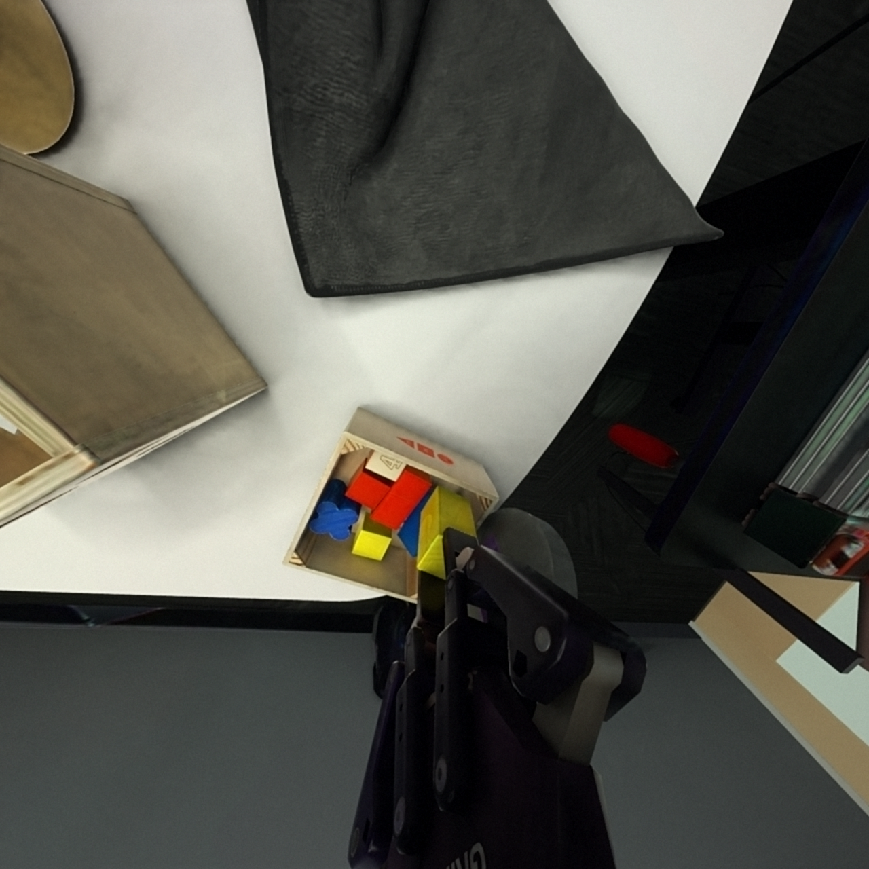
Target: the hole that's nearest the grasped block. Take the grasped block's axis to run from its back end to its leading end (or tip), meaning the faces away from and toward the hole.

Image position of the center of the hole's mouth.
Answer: [490, 582]

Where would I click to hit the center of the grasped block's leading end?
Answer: [464, 538]

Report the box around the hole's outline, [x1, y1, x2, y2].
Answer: [469, 535, 520, 642]

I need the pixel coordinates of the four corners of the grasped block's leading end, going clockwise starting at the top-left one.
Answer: [470, 499], [480, 554], [456, 586], [451, 526]

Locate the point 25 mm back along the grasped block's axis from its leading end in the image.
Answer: [433, 523]

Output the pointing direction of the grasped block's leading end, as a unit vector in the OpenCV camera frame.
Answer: [0.88, 0.45, 0.16]

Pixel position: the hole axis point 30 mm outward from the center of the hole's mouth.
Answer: [456, 569]

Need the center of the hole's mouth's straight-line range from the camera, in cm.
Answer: 23.3 cm

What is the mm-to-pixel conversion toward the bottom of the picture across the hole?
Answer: 1.5

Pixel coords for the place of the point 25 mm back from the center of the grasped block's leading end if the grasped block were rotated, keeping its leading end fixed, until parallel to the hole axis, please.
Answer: [434, 525]

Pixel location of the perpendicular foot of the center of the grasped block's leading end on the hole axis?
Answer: [453, 568]

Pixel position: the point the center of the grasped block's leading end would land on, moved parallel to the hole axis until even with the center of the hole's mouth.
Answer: [500, 553]

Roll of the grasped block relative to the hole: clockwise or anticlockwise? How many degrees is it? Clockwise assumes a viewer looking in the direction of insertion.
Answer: 0°

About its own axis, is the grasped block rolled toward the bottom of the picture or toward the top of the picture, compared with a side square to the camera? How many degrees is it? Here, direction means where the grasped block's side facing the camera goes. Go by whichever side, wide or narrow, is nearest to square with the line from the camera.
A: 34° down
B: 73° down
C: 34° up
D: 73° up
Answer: A

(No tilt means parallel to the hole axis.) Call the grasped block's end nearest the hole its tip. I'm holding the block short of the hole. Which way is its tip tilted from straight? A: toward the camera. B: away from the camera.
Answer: A

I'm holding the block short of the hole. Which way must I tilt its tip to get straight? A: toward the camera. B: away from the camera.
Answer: B

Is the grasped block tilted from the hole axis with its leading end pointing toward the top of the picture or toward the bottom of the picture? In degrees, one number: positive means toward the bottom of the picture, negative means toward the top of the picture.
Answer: 2

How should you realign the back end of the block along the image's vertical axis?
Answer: Tilt it down
